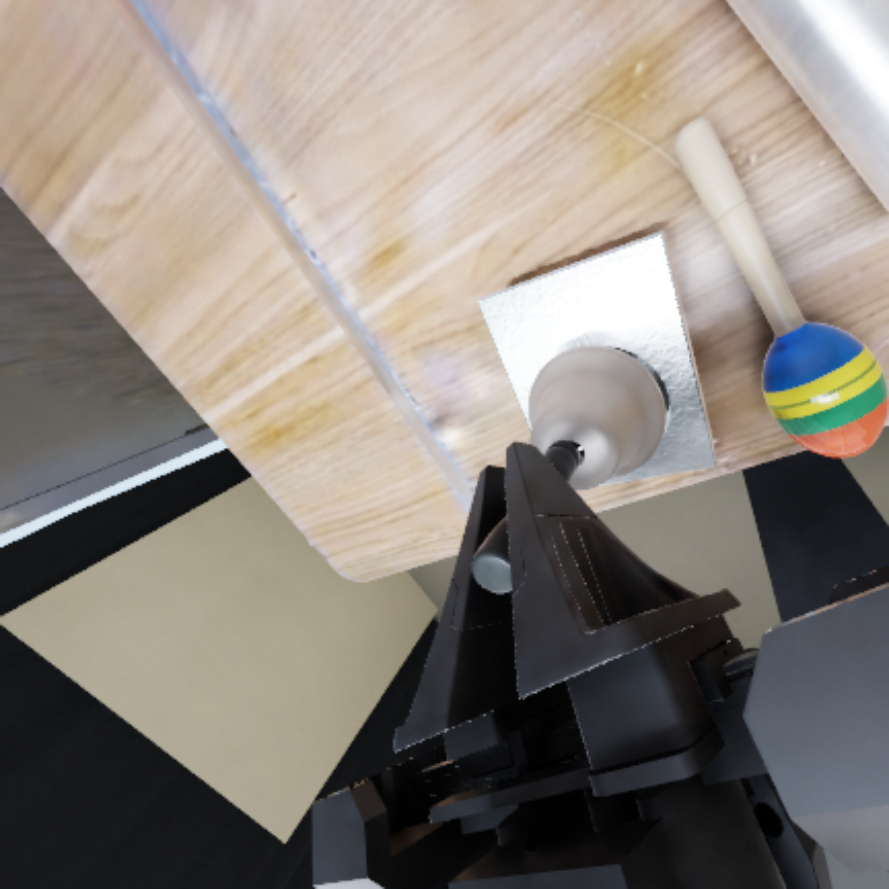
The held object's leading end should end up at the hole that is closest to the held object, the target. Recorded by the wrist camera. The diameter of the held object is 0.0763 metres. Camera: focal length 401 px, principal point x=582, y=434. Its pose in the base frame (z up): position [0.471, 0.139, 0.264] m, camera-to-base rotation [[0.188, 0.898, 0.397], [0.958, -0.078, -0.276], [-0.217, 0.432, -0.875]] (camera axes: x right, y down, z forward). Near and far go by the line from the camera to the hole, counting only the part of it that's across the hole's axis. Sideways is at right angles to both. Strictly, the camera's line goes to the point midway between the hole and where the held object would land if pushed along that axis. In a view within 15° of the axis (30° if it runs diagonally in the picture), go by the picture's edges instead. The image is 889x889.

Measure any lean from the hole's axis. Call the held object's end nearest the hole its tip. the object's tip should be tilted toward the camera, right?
yes

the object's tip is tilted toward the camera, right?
no

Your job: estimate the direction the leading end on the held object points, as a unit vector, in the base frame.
[0.06, 0.02, -1.00]

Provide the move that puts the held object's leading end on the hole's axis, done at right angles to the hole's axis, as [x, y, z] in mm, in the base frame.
[6.6, 0.3, 0.0]

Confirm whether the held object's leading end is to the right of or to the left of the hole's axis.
Left

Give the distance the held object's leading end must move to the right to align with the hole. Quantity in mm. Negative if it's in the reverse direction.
4

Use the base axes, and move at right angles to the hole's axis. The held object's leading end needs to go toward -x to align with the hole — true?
No

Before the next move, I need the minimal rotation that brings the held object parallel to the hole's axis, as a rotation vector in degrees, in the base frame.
[-1, 4, 0]

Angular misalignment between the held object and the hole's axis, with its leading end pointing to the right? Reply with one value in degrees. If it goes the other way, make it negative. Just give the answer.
3

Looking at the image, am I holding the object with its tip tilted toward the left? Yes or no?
No

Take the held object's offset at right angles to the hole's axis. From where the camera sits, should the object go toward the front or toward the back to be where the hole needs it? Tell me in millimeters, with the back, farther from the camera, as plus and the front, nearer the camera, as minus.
+5 mm

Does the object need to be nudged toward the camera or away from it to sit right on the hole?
Away from it

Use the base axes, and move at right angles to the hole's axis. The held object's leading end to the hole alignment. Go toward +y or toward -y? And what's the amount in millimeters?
0 mm

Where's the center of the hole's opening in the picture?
x=605, y=409

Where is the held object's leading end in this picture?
x=595, y=415

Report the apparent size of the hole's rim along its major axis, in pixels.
128 px

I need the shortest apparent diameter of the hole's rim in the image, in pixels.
117 px

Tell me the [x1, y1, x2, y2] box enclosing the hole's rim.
[544, 346, 670, 464]

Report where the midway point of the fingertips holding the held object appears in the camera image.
x=507, y=454

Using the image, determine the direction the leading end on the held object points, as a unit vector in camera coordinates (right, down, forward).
[0.25, -0.37, 0.89]

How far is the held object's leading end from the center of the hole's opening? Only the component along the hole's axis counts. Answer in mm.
Hard to tell at this size: about 17 to 43 mm. A closer look would settle it.

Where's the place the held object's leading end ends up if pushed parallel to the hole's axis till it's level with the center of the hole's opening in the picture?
x=602, y=399
